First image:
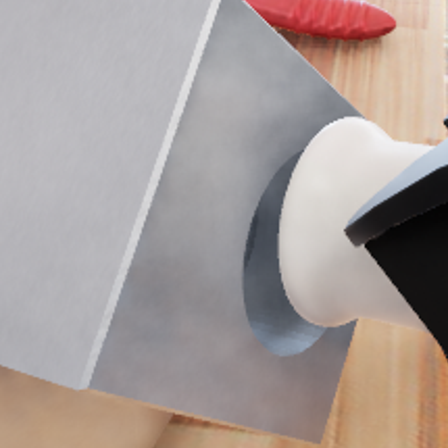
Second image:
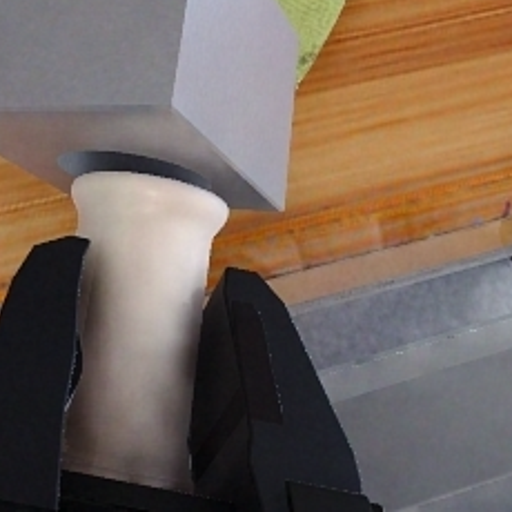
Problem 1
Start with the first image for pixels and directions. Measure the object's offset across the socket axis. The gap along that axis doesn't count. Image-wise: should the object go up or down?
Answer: Down
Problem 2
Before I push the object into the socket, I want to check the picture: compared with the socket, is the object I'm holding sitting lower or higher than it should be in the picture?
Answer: higher
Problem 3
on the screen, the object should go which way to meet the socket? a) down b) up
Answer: a
